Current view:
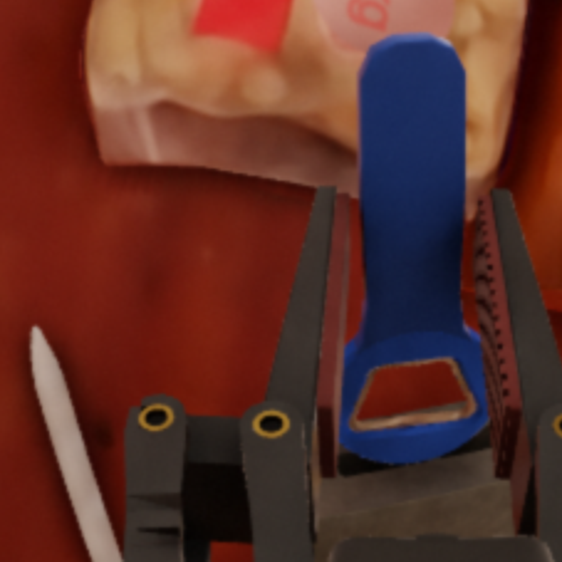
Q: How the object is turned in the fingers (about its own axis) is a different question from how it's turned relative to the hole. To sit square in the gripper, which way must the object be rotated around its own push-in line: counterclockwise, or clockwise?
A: It must be rotated clockwise, by 10 degrees.
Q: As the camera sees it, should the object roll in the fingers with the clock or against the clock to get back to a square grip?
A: with the clock
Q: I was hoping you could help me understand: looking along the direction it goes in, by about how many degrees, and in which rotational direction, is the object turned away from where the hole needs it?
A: 6° clockwise
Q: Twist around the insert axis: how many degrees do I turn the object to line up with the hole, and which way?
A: 6°, counterclockwise
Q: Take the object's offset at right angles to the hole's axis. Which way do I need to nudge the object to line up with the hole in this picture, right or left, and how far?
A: Right, 2.6 mm
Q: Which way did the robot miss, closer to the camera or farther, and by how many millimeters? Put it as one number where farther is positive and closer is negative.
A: -10.0 mm
